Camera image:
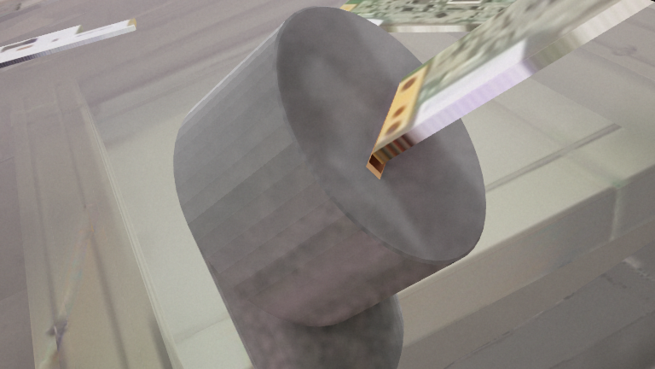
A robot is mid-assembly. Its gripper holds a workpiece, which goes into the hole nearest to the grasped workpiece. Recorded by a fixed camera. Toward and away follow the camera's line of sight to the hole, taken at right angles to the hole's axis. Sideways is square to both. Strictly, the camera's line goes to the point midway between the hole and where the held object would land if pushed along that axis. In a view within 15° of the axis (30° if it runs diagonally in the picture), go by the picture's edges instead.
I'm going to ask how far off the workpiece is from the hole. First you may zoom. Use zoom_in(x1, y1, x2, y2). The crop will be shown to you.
zoom_in(280, 0, 630, 350)
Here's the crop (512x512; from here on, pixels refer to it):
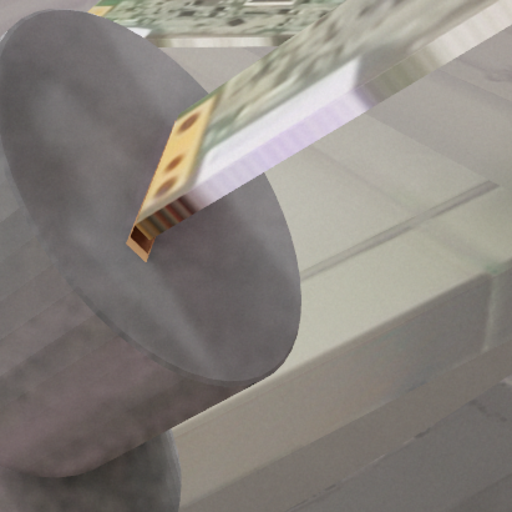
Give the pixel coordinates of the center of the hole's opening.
(161, 186)
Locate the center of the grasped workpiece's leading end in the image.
(163, 174)
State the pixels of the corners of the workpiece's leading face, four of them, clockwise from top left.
(176, 115), (188, 129), (149, 240), (135, 225)
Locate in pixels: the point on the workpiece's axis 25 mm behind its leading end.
(271, 105)
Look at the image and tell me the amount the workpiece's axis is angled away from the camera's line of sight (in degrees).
60.1
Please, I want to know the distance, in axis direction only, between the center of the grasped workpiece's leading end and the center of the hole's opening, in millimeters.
1.3
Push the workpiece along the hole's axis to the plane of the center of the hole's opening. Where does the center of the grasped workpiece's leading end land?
(158, 177)
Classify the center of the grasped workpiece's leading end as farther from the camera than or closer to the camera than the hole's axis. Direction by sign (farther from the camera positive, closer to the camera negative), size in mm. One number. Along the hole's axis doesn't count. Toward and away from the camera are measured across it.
0.9
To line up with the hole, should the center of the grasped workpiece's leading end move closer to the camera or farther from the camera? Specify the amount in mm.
0.9 mm closer
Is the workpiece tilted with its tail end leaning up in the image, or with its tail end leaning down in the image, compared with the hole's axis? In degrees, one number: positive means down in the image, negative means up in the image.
2.9
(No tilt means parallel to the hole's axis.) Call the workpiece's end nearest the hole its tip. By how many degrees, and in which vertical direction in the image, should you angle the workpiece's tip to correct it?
2.9° down
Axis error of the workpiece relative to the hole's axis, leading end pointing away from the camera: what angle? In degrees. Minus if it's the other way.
-0.4
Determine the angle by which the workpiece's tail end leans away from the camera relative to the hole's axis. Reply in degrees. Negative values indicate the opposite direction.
0.4
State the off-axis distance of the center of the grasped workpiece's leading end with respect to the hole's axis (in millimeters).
1.9
